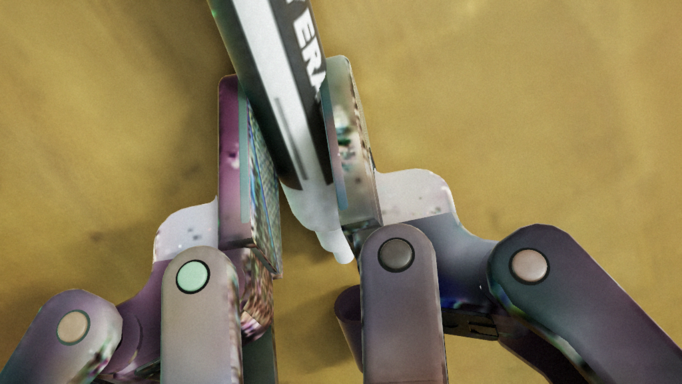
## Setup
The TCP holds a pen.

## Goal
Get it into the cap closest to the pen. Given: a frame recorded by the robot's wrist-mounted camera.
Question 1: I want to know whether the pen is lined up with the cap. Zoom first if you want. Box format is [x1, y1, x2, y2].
[210, 100, 430, 320]
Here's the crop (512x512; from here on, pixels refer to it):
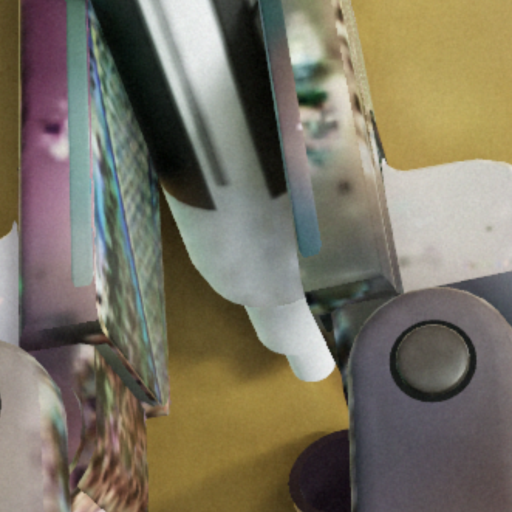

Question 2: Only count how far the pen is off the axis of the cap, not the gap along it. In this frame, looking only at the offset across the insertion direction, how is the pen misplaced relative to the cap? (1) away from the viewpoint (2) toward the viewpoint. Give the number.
1

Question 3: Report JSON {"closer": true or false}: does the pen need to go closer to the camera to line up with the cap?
{"closer": true}

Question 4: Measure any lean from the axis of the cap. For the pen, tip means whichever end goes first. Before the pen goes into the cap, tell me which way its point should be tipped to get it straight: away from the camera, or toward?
Toward

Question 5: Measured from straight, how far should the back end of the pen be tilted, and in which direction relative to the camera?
8.8°, away from the camera

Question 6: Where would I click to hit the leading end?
[313, 363]

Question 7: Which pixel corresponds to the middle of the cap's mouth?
[347, 473]

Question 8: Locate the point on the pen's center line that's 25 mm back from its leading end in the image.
[265, 218]

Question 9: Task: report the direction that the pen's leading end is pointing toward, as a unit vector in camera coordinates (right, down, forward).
[0.20, 0.67, 0.72]

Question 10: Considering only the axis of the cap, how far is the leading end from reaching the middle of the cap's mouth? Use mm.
15.1 mm

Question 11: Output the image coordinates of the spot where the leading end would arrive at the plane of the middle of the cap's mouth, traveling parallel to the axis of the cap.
[342, 451]
